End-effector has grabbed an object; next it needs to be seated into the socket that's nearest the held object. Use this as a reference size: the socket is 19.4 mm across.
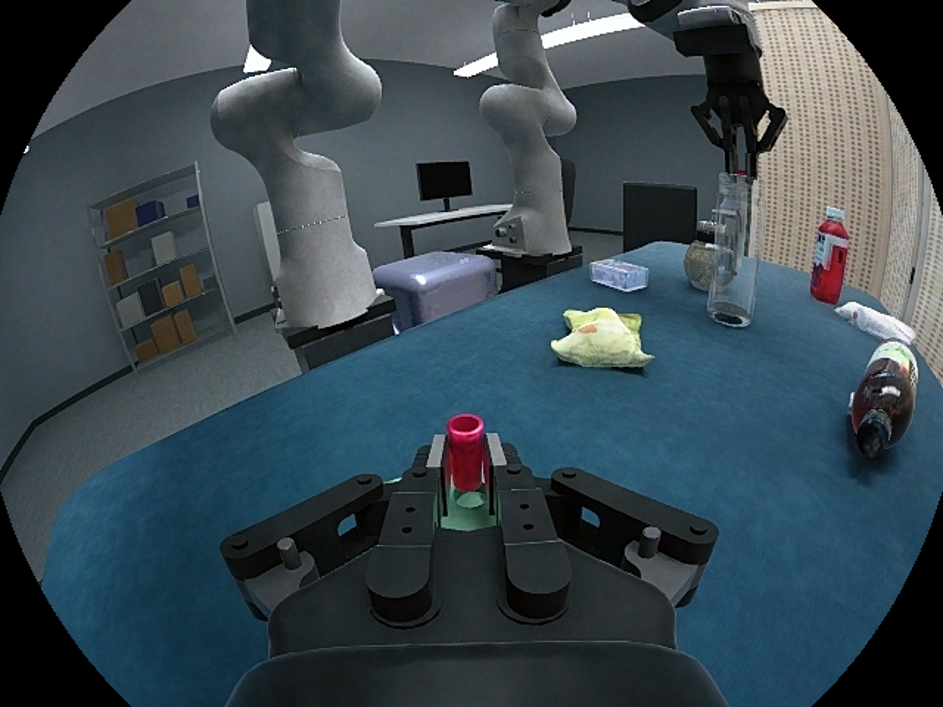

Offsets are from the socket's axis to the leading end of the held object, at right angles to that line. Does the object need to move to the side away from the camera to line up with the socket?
Yes

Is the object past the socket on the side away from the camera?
No

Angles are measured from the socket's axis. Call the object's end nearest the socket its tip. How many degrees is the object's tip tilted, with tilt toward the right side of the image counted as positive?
-5.1°

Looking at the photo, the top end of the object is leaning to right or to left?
right

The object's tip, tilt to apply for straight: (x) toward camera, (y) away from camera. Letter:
y
